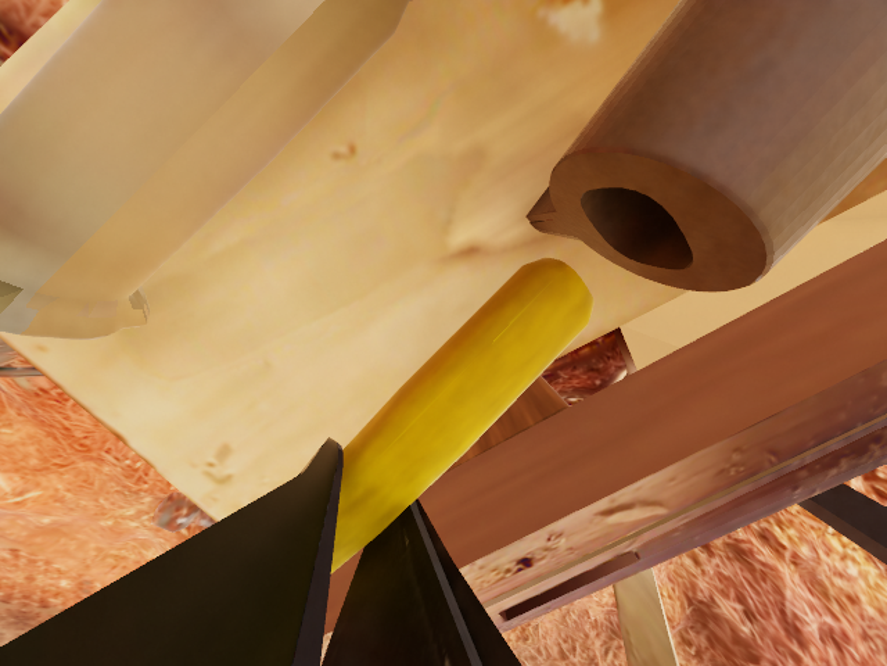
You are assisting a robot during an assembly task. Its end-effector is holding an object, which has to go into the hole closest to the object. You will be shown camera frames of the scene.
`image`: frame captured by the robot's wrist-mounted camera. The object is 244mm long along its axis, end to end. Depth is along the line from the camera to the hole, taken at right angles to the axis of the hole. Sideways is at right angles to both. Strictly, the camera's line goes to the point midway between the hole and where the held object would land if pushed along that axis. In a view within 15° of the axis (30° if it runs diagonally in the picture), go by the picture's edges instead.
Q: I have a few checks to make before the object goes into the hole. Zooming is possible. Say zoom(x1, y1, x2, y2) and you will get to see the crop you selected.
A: zoom(280, 150, 710, 580)
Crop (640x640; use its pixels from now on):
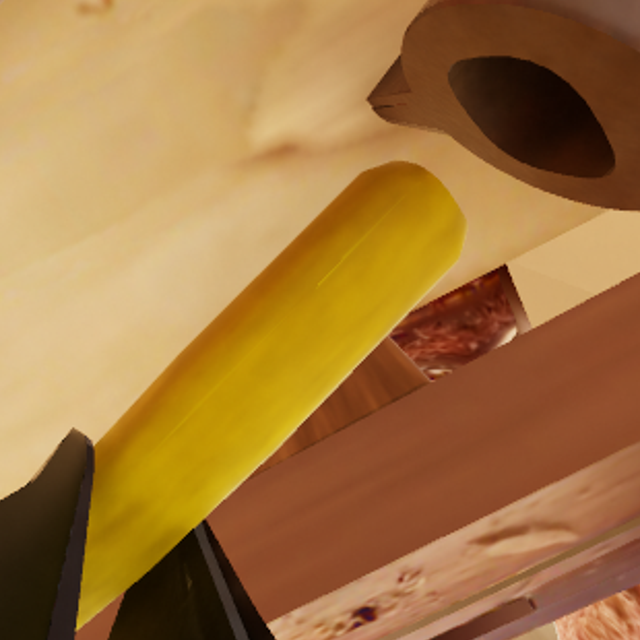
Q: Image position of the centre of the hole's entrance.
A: (525, 121)
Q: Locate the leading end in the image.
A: (432, 192)
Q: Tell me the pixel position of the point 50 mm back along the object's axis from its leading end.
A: (239, 388)
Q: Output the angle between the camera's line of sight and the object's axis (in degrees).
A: 69°
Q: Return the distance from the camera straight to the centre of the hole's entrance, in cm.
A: 7.3 cm
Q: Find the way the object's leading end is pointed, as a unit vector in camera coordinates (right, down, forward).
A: [0.69, -0.72, -0.08]
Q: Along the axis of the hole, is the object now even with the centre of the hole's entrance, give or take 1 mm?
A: no
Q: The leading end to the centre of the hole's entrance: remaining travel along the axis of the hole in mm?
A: 12.9 mm
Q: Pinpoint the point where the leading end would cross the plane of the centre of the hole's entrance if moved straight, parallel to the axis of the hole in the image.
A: (484, 131)
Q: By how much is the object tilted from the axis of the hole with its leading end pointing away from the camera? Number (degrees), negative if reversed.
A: +8
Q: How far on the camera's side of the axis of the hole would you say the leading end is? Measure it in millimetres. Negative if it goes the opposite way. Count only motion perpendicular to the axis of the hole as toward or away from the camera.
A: -10.0
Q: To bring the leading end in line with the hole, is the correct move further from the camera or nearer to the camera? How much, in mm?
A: nearer, 10.0 mm
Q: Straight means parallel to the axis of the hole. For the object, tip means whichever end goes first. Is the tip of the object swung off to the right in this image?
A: Yes.
